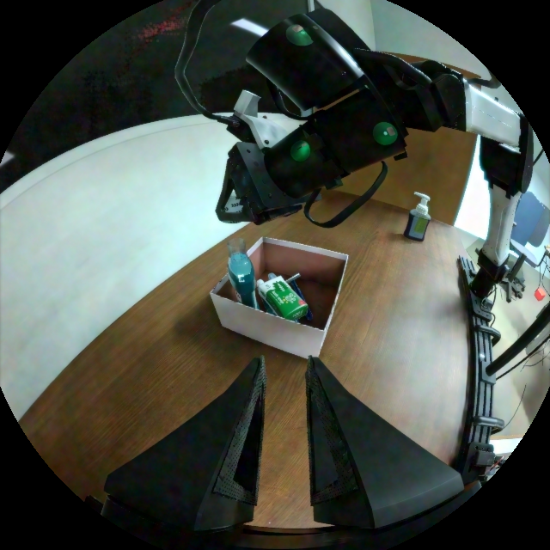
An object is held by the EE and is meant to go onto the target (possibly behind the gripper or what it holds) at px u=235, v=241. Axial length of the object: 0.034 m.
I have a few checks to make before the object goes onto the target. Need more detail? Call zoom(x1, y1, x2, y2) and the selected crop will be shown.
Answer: zoom(160, 180, 260, 280)
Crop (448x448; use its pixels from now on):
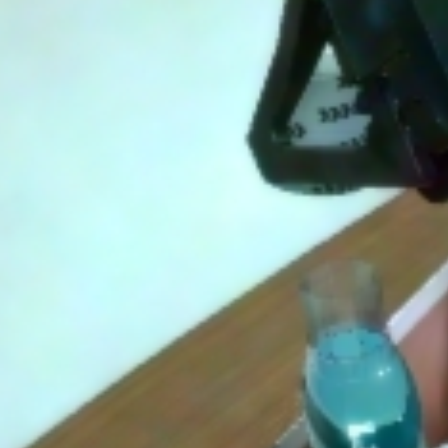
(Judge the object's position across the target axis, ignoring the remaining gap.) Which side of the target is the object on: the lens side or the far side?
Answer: the lens side
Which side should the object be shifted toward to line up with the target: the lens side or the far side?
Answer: the far side
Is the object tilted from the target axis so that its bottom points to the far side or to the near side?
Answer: near side
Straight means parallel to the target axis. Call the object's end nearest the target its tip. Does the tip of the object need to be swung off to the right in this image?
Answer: Yes.
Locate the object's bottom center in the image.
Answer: (318, 178)
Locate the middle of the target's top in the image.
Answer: (339, 277)
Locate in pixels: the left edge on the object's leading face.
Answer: (262, 178)
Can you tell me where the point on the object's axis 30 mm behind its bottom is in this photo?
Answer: (324, 76)
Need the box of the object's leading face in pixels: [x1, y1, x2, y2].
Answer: [262, 162, 375, 197]
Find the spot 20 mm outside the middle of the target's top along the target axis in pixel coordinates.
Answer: (330, 221)
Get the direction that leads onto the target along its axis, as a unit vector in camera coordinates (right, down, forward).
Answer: [0.04, 0.76, 0.65]
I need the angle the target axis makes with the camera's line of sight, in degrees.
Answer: 60°
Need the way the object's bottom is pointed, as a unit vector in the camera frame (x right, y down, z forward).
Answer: [-0.13, 0.83, 0.54]
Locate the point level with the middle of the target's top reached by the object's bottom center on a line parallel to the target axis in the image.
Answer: (337, 293)
